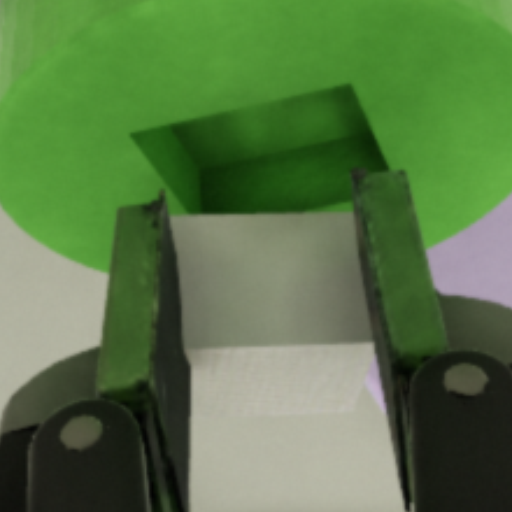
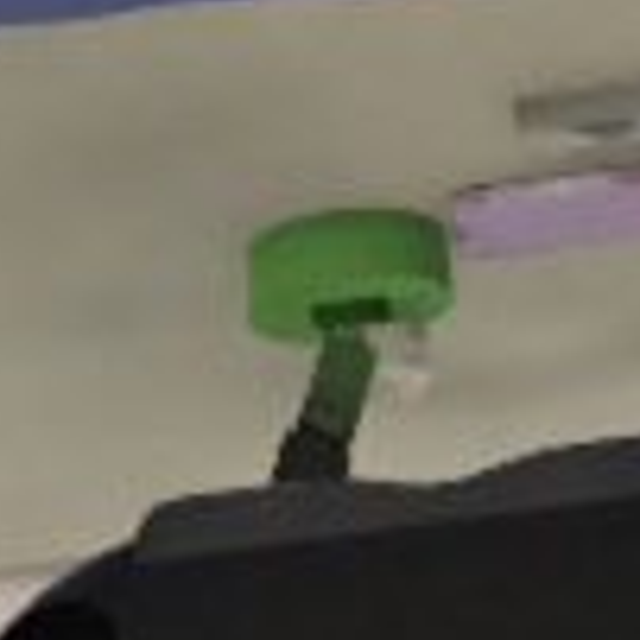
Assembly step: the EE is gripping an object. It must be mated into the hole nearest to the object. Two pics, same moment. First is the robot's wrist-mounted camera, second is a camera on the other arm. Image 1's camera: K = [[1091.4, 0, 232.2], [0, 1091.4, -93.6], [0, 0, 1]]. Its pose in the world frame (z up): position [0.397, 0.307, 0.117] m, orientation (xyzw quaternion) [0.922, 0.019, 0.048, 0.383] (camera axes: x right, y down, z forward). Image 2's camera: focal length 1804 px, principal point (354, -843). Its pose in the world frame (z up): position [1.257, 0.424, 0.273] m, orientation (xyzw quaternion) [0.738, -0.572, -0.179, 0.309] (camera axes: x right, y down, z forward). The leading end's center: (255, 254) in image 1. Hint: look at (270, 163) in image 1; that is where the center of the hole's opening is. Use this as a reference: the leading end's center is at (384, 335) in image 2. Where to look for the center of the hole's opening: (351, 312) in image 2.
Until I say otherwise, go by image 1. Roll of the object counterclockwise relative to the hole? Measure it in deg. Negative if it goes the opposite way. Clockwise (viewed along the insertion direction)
-22
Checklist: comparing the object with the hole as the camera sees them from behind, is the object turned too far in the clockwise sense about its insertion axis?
Yes
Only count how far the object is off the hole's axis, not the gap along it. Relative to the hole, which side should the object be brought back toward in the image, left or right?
Right
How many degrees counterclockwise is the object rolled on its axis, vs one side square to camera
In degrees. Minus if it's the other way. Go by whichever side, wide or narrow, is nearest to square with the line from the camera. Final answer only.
-9
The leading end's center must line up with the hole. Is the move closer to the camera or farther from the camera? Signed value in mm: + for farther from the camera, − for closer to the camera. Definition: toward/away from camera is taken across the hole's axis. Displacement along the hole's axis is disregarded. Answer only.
-14
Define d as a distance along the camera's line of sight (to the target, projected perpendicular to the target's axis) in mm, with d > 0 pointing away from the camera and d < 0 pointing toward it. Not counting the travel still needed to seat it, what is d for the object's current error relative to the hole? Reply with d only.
14
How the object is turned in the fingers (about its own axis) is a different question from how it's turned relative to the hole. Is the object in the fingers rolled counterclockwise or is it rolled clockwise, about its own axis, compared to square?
clockwise
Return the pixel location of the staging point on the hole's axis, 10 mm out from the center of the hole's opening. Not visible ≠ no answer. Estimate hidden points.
(277, 221)
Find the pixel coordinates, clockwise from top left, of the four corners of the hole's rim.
(129, 133), (359, 81), (397, 191), (195, 233)
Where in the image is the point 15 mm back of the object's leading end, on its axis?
(264, 347)
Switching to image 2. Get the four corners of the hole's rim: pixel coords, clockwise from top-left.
(309, 304), (387, 294), (392, 320), (315, 330)
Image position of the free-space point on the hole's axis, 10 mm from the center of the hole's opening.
(353, 339)
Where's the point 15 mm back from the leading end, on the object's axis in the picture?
(388, 376)
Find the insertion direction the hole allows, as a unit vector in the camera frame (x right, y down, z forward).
[-0.09, -0.66, 0.75]
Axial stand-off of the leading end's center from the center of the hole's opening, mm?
8 mm
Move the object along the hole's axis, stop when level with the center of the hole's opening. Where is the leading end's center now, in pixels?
(382, 313)
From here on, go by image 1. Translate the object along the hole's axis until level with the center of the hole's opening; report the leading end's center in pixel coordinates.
(251, 210)
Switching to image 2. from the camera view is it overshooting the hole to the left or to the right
to the right
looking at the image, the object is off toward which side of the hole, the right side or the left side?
the right side
